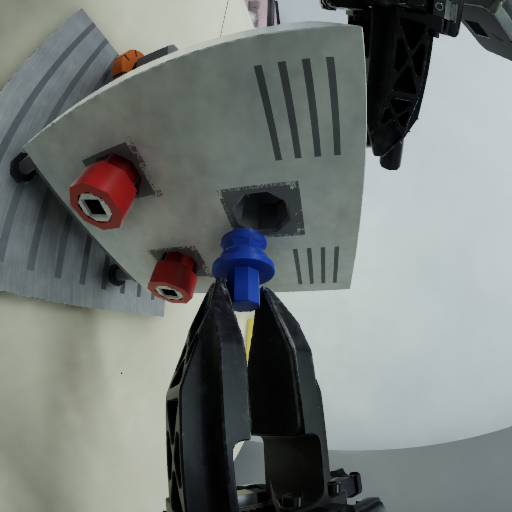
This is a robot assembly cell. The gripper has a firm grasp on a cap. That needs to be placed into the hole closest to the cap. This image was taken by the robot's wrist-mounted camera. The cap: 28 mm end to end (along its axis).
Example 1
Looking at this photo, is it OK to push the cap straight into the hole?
No. Swing the cap's back end 7 degrees left and 4 degrees to the near side, pivoting on its leading end. Move the cap 5.5 mm right and 11.1 mm to the near side. Then push it straight in.

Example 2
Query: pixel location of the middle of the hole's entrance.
(261, 213)

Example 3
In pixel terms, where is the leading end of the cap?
(243, 239)

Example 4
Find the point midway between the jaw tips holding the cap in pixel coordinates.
(238, 284)

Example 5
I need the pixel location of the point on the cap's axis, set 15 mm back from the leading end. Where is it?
(243, 272)

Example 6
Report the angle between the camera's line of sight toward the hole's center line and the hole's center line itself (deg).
44

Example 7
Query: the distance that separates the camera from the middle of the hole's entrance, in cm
9.4 cm

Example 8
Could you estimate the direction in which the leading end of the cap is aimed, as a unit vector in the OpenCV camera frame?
[-0.02, -0.85, 0.52]

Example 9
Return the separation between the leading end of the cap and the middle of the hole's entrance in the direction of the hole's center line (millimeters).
4.4

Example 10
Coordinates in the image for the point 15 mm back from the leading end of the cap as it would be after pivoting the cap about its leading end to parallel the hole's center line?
(238, 270)
